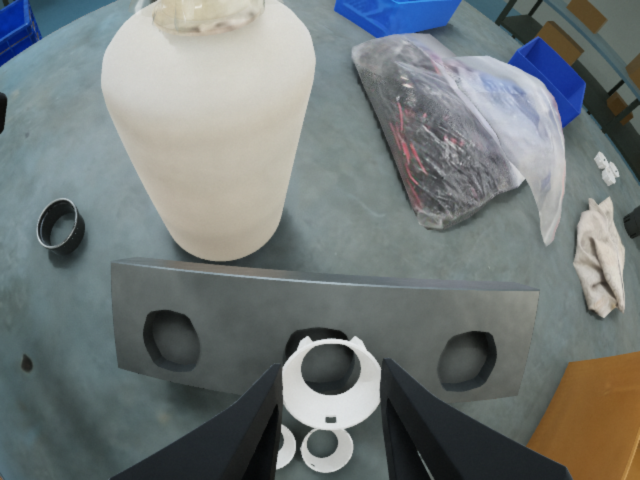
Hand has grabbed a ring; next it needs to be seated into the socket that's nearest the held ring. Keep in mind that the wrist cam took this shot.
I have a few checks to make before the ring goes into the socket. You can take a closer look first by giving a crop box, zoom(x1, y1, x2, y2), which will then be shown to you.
zoom(250, 280, 400, 430)
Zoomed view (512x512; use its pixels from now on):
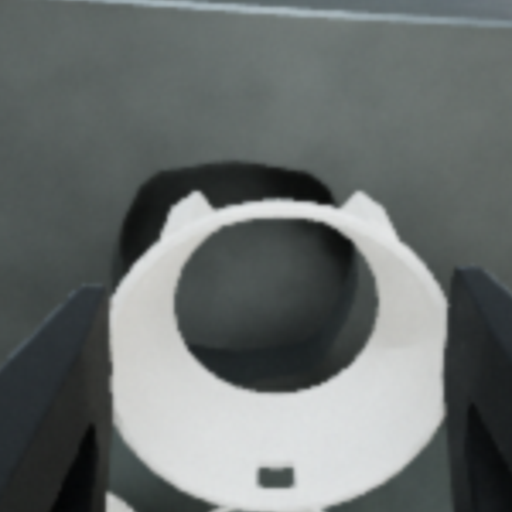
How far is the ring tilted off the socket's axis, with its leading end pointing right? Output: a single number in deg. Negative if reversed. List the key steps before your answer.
Leading end at (276, 306)
10 mm back along its center line: (277, 341)
If it were straight, that would be at (276, 343)
The difference has a component of 0.4 px right
At about 8.85 px/mm, that's 0.4 / 8.85 = 0.0 mm
Its rear end leans asin(0.0 / 10) = 0° that way
So: 0
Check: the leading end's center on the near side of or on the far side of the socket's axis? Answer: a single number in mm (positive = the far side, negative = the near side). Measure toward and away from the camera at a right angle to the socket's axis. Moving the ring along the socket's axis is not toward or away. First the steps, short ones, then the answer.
Leading end at (276, 306), socket at (234, 277)
Gap along the axis ≈ 21.5 mm
Pushed straight in, it lands at (275, 241)
Its miss has a component of 36.8 px to the near side
Scale that way ≈ 6.36 px/mm
Offset = 36.8 / 6.36 = 5.8 mm
So: -5.8
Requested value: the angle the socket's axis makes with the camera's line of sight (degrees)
24
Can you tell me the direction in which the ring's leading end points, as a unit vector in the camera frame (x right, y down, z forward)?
[0.02, -0.01, 1.00]
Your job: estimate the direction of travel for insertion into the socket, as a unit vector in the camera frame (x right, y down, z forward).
[0.03, -0.04, 1.00]
